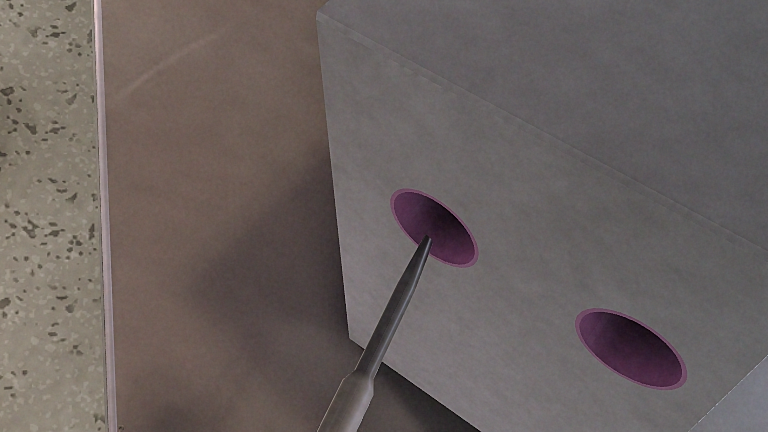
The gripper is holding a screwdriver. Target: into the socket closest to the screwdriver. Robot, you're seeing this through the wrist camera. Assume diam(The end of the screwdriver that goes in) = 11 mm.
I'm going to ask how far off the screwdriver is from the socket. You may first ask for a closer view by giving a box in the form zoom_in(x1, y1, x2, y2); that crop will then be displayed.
zoom_in(220, 112, 540, 432)
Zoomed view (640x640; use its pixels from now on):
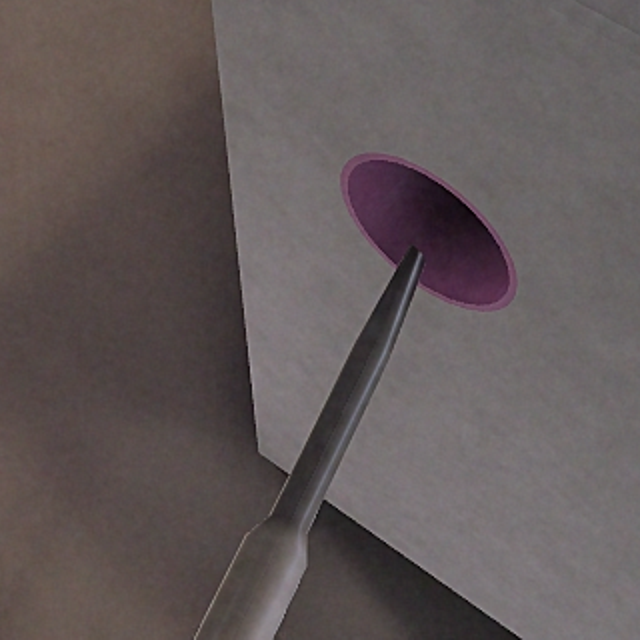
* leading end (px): [418, 253]
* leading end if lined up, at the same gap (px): [405, 258]
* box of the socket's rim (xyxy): [347, 160, 509, 305]

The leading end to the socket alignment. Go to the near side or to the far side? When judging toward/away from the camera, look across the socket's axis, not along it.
far side
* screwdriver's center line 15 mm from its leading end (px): [311, 475]
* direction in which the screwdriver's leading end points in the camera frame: [0.41, -0.78, 0.47]
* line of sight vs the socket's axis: 62.4°

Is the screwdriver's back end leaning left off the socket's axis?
no

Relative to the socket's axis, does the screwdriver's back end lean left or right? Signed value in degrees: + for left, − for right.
-12.9
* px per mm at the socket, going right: 16.7
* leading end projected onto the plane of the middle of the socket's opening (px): [439, 228]
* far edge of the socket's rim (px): [398, 267]
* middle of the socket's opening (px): [426, 234]
